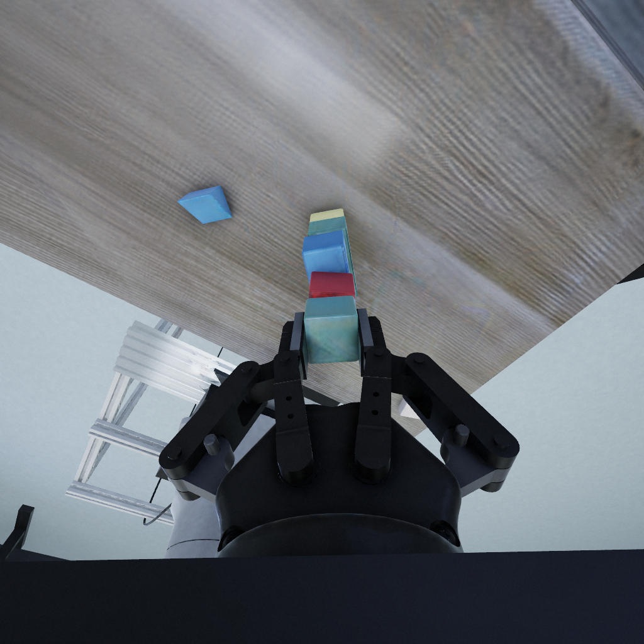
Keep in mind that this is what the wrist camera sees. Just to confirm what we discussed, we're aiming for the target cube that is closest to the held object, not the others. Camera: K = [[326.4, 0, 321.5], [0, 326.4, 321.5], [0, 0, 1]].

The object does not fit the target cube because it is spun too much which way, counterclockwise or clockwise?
counterclockwise

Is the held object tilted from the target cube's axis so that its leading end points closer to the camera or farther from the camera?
Farther

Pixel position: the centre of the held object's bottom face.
(331, 318)

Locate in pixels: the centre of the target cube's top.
(330, 311)

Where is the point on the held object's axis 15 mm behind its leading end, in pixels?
(331, 329)

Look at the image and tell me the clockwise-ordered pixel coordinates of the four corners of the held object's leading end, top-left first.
(305, 297), (353, 294), (355, 338), (310, 340)

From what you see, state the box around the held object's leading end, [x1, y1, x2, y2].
[305, 294, 355, 340]

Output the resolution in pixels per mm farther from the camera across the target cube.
1.3

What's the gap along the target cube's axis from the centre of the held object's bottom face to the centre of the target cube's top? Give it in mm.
8 mm

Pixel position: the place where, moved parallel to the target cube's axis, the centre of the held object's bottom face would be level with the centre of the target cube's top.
(331, 312)
